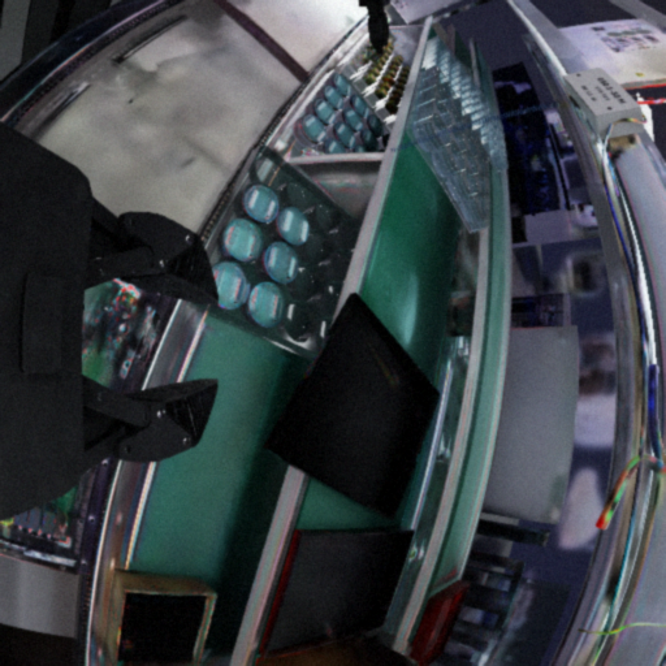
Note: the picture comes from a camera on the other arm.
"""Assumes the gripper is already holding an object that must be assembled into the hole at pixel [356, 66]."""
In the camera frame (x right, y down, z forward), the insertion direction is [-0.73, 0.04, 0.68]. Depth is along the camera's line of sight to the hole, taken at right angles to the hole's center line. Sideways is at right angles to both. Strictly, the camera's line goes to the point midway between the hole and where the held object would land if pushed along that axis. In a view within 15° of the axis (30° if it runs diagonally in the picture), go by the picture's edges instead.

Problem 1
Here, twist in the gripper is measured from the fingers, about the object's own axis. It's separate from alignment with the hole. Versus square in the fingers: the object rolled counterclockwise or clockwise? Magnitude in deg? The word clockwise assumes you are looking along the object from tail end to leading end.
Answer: Hard to tell from this view: somewhere between 2° clockwise and 43° counterclockwise. I'd look again from closer, or from another side.

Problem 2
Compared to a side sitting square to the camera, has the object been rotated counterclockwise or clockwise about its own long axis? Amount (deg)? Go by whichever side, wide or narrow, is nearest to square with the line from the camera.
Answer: Unclear from this view: somewhere between 5° counterclockwise and 50° counterclockwise. A closer look or another angle would help.

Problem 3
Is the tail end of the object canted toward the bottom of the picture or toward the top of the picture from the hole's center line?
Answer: up

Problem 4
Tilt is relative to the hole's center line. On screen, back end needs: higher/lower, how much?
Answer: Lower, 14°

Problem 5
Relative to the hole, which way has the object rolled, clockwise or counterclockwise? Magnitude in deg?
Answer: Hard to tell from this view: somewhere between 12° clockwise and 32° counterclockwise. I'd look again from closer, or from another side.
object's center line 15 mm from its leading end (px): (373, 56)
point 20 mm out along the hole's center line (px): (362, 62)
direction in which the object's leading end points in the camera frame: [-0.55, 0.14, 0.82]

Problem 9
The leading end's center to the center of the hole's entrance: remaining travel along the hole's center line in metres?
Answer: Unclear from this far: roughly 0.0000 to 0.0490 m. A closer look would settle it.
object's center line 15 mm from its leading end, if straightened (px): (374, 57)
